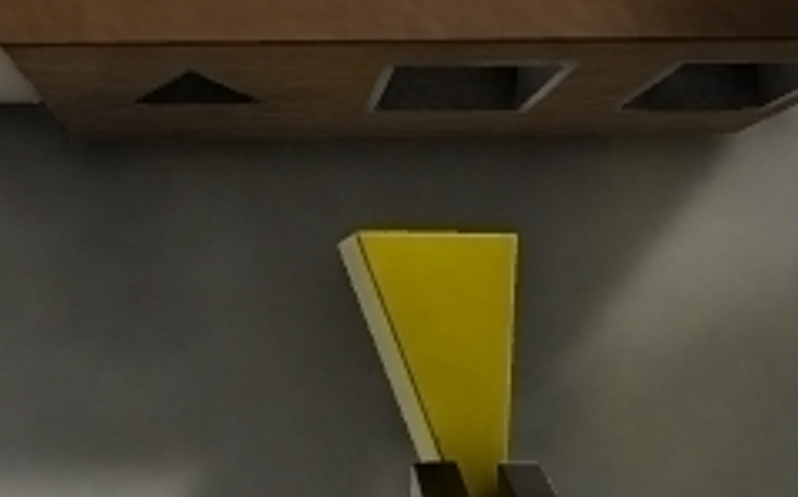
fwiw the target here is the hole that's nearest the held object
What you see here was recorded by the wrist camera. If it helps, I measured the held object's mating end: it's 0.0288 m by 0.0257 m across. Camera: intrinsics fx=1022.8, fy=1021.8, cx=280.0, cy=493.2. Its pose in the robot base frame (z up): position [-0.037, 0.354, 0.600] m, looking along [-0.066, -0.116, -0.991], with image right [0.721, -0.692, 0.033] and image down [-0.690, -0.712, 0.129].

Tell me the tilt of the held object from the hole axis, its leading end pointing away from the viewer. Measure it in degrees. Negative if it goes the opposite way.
-2
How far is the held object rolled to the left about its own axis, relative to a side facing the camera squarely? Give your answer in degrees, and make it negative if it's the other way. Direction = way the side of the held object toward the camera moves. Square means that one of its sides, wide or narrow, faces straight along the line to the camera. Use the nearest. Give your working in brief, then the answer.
Across its leading end, its midline runs from [346, 237] to [495, 239]
Square to the camera, that would run from [346, 238] to [497, 238]
So it's rolled about 10° to the right
Answer: -10
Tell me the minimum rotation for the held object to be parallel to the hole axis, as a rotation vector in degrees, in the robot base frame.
[-2, 2, 2]
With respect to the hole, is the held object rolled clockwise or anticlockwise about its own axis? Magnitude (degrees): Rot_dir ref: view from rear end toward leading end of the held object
1° clockwise
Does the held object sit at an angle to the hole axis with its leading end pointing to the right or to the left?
Right
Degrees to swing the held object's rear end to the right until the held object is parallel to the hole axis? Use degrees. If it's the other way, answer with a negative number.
2
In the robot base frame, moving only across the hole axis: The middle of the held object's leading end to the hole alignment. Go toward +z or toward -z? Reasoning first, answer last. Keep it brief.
Move to the right ≈ 6.8 mm, along [0.72, -0.67, 0.19]
Move away from the viewer ≈ 5.6 mm, along [0.14, -0.13, -0.98]
z: 6.8 × 0.19 + 5.6 × -0.98 = -4.2 mm
Answer: -z
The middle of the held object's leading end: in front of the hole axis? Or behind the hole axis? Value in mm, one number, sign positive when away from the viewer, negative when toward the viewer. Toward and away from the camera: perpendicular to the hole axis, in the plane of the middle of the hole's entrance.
-5.6
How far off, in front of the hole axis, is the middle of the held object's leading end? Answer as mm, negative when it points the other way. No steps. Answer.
5.6
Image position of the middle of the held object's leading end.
[421, 238]
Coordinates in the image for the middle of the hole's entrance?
[462, 90]
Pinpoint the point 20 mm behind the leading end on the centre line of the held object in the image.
[416, 358]
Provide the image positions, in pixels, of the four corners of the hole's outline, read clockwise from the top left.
[396, 66], [567, 64], [517, 110], [372, 112]
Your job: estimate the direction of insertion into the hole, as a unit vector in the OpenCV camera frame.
[-0.02, -0.99, -0.13]
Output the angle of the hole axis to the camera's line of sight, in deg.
76
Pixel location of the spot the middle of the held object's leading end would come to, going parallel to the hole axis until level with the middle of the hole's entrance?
[421, 84]
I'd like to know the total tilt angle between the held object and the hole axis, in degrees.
3
